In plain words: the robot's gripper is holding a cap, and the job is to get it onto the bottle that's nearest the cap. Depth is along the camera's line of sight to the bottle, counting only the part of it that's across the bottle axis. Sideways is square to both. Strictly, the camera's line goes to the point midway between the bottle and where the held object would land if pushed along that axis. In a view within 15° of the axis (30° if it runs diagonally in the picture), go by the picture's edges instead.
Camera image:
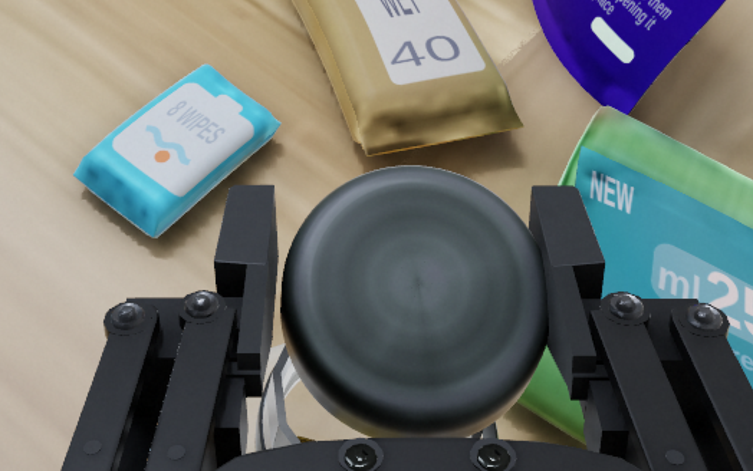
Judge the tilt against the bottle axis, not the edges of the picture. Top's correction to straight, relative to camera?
15° away from the camera.

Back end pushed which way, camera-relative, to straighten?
Away from the camera.

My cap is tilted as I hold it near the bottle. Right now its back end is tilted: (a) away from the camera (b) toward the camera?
b

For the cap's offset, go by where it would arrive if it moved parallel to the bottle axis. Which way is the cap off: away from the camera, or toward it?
away

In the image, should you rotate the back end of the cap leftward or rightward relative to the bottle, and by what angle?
Rightward, 2°

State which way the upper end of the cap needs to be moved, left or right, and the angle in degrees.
Right, 2 degrees
